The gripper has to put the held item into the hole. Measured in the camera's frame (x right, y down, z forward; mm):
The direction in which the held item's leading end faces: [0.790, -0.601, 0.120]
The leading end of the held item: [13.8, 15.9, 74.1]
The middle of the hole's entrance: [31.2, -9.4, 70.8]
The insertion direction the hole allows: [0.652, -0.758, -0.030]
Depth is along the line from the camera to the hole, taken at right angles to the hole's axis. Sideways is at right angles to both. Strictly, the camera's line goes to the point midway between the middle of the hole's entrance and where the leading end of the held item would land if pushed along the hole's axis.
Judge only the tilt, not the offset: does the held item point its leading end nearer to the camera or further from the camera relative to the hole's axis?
further

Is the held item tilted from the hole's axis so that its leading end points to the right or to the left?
right

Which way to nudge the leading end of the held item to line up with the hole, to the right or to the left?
left

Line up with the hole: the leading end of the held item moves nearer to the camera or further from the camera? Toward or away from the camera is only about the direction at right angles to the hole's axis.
nearer
